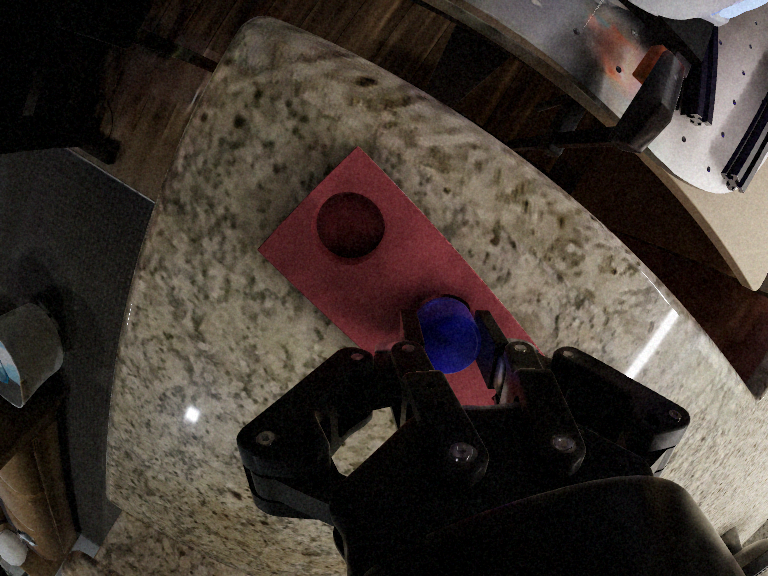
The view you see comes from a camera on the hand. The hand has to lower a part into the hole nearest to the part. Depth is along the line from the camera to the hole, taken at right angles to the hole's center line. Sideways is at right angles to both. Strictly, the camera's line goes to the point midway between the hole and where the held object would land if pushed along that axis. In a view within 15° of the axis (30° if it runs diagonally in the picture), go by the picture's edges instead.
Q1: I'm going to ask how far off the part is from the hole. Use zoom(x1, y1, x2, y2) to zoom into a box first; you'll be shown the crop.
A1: zoom(400, 270, 520, 390)
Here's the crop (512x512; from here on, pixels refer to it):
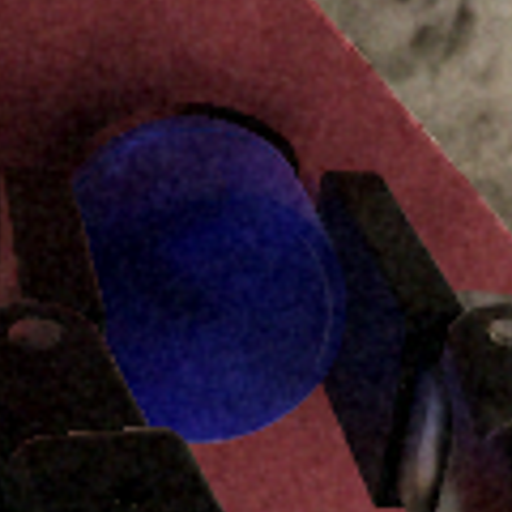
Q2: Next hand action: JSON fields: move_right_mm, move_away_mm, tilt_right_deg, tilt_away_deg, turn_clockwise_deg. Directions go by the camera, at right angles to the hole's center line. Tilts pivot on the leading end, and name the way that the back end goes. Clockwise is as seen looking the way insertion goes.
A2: {"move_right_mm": 0.1, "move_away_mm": 1.8, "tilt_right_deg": 0, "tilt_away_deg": -1, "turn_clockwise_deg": 0}
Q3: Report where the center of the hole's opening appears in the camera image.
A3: (182, 240)
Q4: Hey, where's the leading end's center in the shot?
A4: (180, 238)
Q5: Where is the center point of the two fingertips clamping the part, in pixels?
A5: (184, 250)
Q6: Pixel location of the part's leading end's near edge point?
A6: (141, 122)
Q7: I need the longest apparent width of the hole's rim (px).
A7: 290 px
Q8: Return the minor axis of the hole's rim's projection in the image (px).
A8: 259 px
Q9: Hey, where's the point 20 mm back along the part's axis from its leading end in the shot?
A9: (208, 319)
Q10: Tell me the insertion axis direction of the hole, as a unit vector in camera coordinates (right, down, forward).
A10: [0.01, -0.32, 0.95]
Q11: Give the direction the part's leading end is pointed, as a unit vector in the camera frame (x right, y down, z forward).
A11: [-0.01, -0.33, 0.94]
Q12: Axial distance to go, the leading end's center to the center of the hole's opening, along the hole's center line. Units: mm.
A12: 3.0 mm
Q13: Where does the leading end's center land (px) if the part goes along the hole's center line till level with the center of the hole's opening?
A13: (176, 227)
